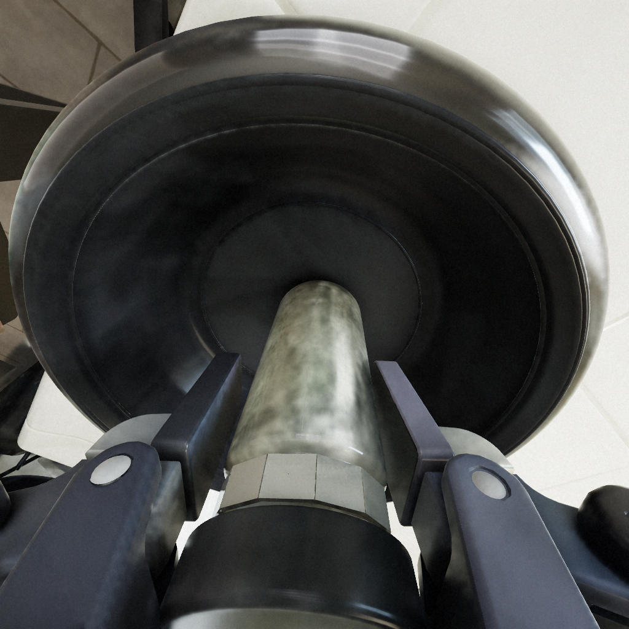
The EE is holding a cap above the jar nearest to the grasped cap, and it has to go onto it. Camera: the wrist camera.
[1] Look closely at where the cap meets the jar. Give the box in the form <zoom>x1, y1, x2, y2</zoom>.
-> <zoom>150, 319, 460, 629</zoom>
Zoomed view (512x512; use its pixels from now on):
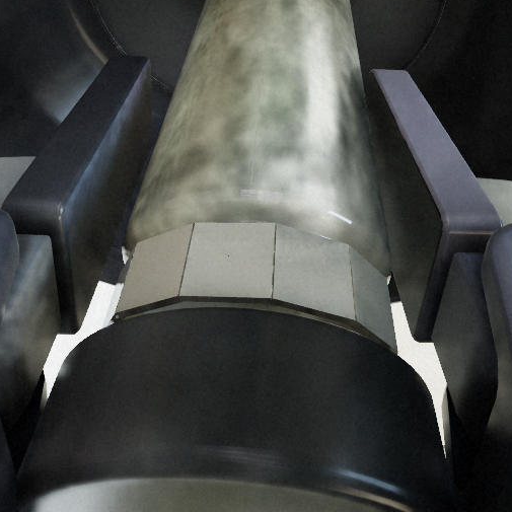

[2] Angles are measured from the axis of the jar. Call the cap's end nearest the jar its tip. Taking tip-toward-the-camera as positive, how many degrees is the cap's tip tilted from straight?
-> -6 degrees

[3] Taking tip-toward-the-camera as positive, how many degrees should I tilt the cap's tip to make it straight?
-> 6 degrees

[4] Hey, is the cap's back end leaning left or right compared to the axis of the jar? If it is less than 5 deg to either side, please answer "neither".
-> neither

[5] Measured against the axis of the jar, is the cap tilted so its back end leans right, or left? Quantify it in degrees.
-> 0 deg

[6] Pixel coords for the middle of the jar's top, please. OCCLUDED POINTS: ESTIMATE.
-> (247, 360)

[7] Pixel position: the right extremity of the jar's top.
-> (396, 375)

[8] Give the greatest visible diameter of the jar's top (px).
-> 297

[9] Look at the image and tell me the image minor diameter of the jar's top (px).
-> 107

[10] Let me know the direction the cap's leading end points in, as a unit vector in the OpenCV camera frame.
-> [0.05, -0.45, 0.89]

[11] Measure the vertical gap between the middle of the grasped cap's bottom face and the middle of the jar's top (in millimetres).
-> 4

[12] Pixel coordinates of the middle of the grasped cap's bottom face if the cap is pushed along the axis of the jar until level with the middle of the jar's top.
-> (247, 361)

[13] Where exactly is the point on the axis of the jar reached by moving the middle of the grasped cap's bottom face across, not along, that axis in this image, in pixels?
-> (243, 405)
